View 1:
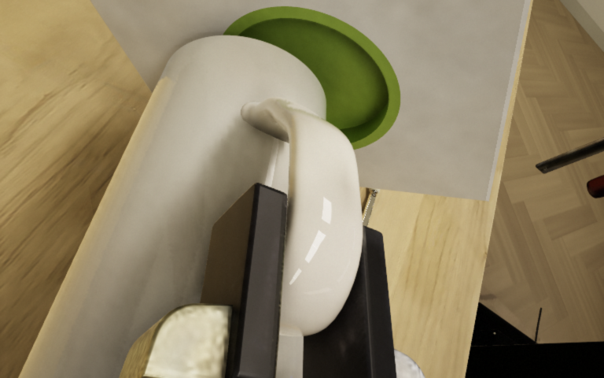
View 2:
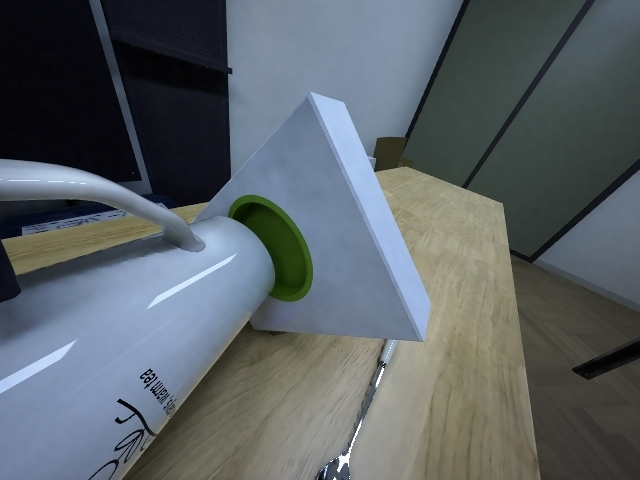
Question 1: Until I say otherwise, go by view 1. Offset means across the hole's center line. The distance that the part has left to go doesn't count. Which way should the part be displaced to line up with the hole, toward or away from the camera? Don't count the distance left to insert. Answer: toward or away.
toward
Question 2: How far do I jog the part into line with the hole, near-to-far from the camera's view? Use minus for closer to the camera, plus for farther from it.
-9 mm
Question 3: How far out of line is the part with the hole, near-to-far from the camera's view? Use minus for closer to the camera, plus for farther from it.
+9 mm
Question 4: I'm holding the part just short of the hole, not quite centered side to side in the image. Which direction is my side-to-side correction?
Rightward.
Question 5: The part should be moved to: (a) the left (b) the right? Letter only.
b
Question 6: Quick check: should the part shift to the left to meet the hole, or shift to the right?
It should shift to the right.
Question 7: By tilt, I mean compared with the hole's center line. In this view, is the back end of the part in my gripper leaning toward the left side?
No
